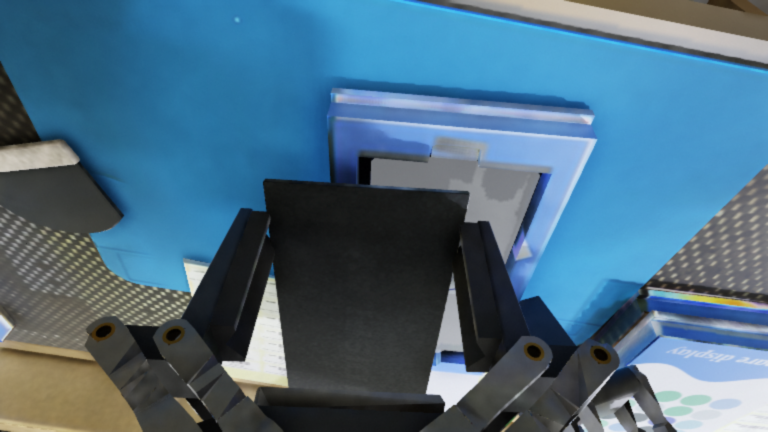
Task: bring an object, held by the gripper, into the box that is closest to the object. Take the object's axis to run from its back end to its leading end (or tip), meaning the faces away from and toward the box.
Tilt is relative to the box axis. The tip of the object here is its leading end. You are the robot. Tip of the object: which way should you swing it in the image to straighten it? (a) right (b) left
a

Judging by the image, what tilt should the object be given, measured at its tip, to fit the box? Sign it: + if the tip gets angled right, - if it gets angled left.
4°

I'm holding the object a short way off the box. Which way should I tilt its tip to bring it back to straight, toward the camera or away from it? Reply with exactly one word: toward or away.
toward

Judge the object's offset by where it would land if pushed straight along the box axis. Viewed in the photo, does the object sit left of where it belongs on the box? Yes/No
Yes
